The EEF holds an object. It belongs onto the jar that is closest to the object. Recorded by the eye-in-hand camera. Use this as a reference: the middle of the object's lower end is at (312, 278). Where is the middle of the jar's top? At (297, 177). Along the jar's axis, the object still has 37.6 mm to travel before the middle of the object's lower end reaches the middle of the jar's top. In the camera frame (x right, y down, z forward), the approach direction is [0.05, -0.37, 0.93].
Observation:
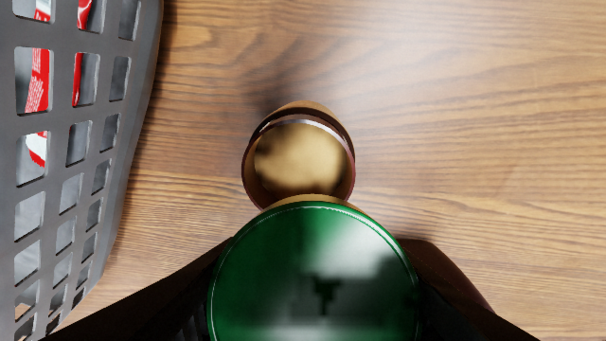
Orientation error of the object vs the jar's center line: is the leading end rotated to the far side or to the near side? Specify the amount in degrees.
23° to the far side
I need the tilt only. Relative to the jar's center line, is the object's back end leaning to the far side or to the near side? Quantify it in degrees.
23° to the near side
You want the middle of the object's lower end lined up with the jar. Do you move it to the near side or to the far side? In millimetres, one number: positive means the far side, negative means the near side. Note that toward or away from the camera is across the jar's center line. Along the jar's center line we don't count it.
-26.8
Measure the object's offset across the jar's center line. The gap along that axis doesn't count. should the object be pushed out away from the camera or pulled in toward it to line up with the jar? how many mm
pulled in toward the camera, 26.8 mm
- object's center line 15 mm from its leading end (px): (312, 300)
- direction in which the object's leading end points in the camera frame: [0.04, 0.03, 1.00]
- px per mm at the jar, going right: 1.9
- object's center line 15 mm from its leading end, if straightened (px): (311, 316)
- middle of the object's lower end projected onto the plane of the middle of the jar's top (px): (312, 222)
